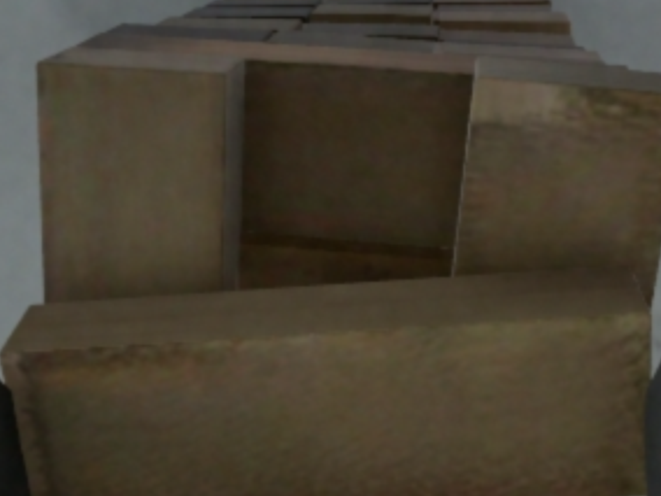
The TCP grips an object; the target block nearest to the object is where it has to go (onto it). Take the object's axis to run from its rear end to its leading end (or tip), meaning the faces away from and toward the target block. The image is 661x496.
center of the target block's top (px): [340, 331]
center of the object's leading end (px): [328, 370]
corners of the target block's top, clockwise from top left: [239, 241], [452, 258], [438, 419], [235, 400]
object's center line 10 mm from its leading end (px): [324, 413]
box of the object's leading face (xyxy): [28, 263, 629, 465]
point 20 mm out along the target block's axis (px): [322, 398]
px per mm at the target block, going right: 7.7
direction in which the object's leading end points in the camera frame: [0.09, -0.38, 0.92]
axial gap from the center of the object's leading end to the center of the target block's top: 15.5 mm
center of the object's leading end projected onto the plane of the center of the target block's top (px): [341, 321]
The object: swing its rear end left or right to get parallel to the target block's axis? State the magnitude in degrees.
4° left
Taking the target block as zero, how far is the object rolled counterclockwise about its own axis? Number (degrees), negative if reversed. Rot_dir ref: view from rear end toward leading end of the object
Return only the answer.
+8
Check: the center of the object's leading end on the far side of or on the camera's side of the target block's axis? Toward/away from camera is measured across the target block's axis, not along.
camera's side
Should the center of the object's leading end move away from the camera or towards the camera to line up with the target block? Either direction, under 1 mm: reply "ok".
away
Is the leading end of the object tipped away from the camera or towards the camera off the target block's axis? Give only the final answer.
towards
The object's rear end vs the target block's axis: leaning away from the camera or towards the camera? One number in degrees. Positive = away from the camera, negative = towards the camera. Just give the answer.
+2
